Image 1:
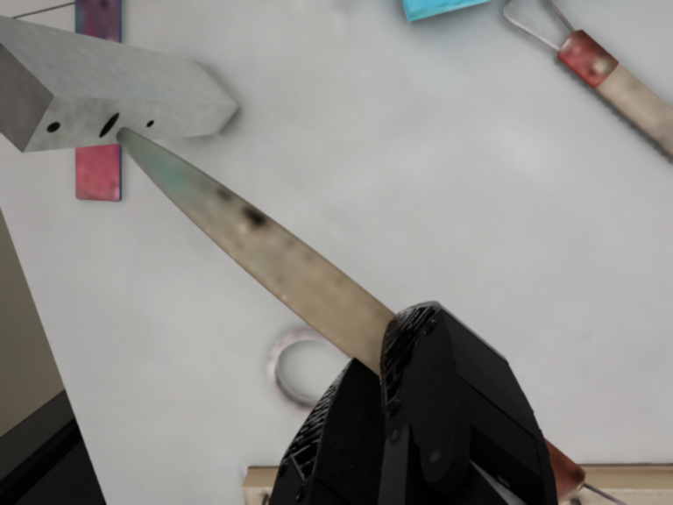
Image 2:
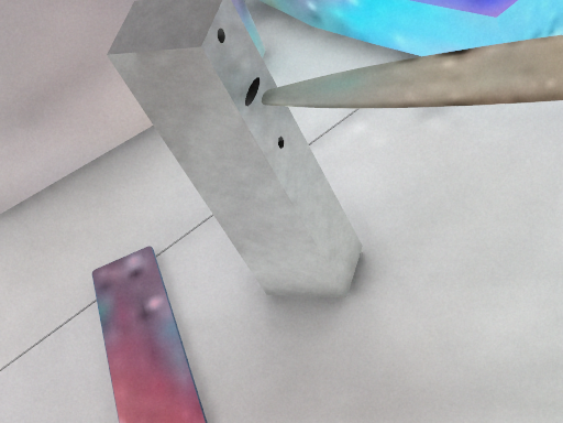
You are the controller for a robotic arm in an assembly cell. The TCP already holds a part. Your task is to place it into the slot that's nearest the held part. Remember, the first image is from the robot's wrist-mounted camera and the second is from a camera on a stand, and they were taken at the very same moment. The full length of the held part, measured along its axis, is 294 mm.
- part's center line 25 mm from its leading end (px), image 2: (337, 90)

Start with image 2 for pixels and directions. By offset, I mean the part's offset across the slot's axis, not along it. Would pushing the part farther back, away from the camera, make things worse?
Yes

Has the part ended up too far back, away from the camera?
Yes

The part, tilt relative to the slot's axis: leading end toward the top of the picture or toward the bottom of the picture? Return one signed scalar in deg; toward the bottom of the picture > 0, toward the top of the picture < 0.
2

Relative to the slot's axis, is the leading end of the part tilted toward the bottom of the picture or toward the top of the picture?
down

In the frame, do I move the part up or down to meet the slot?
up

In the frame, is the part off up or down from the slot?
down
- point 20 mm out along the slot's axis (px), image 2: (309, 88)
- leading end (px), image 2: (263, 97)
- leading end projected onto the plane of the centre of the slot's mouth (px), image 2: (254, 98)
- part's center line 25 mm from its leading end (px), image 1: (171, 174)

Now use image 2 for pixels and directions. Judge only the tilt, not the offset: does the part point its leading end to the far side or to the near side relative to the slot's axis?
near side
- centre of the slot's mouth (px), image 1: (109, 125)
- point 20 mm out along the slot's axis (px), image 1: (148, 164)
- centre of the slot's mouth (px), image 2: (252, 91)
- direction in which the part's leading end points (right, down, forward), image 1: [-0.77, -0.63, -0.10]
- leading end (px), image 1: (118, 132)
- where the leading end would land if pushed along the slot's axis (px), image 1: (112, 126)
